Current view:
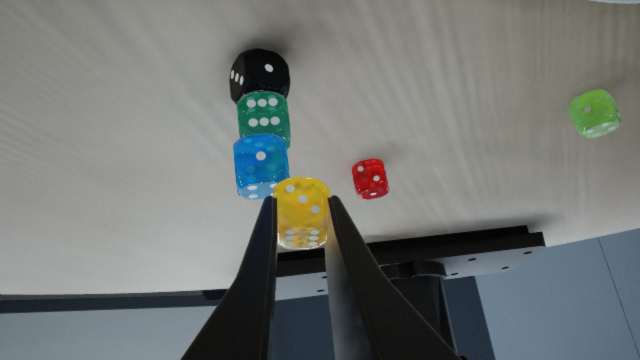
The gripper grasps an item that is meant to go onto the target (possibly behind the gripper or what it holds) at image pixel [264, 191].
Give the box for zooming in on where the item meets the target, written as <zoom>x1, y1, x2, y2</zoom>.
<zoom>180, 70, 380, 270</zoom>
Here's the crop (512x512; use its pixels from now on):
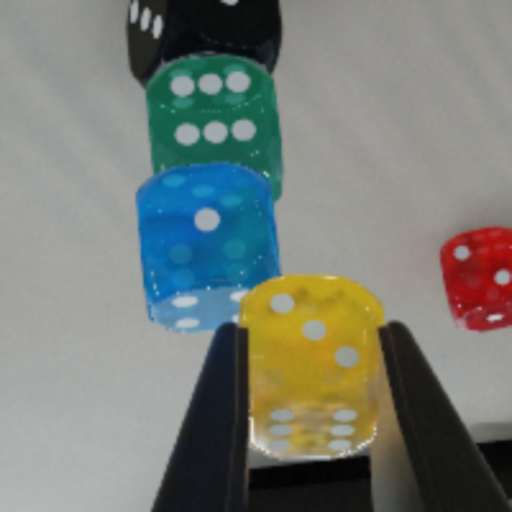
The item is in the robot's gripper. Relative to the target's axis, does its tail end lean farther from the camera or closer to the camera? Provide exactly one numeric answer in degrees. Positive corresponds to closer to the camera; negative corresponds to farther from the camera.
10.9
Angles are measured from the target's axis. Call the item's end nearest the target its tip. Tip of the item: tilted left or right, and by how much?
Right by 5.2°
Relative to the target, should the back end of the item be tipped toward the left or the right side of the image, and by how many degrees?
Toward the right side, 5.2 degrees
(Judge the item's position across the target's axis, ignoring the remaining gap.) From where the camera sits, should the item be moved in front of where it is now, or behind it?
behind
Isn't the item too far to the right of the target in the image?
Yes
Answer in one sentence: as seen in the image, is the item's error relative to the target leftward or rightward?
Its error is rightward.
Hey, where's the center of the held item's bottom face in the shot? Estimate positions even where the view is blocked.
(307, 308)
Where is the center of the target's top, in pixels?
(215, 310)
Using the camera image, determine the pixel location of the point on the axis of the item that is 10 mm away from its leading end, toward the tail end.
(310, 394)
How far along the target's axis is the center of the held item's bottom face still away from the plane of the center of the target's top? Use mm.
2.3 mm
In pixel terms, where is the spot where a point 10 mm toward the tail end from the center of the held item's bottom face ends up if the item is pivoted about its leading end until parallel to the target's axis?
(320, 401)
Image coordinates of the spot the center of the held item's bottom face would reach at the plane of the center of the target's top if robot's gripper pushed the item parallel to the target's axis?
(304, 287)
